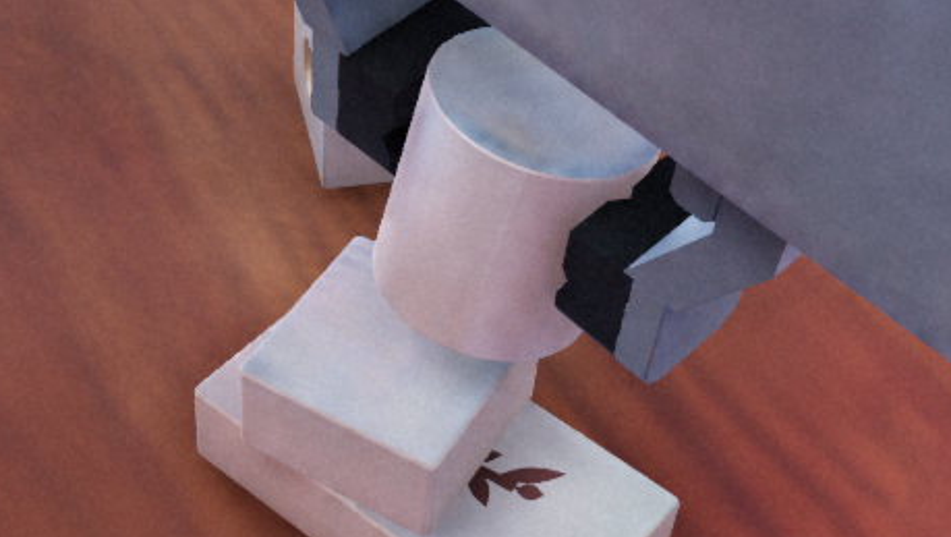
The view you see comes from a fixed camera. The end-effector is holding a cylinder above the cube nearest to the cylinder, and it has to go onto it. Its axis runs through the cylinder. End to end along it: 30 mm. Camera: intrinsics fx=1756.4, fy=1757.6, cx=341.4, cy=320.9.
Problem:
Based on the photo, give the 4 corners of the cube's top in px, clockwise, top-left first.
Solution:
(357, 230), (548, 319), (435, 471), (234, 368)

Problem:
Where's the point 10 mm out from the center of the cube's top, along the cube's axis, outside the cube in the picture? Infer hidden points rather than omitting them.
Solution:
(398, 291)

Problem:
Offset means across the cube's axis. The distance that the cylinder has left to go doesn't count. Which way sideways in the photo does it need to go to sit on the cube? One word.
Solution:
left

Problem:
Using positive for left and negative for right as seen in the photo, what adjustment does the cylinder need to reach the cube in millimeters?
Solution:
+10.4 mm

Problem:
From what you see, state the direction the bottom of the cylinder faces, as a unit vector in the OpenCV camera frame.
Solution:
[-0.21, 0.70, 0.68]

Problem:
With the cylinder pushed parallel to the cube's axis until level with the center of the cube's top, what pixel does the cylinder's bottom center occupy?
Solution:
(476, 322)

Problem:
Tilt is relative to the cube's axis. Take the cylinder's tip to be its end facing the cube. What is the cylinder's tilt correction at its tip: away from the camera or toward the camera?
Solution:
The tip needs 5.2° away from the camera.

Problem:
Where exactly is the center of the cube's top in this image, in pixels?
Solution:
(394, 343)

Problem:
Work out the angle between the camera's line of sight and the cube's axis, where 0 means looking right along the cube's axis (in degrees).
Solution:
41.2 degrees

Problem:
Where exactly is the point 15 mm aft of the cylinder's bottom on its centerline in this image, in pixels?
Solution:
(513, 193)

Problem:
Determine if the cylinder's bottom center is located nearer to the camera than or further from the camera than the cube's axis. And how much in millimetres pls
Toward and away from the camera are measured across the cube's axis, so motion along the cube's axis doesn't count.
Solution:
Further, 5.1 mm

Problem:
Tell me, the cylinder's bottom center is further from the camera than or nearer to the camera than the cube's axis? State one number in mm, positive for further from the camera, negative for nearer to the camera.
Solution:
5.1

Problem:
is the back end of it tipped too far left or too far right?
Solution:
right

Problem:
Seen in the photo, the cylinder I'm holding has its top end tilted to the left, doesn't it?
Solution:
No

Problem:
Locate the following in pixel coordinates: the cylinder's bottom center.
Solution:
(481, 281)
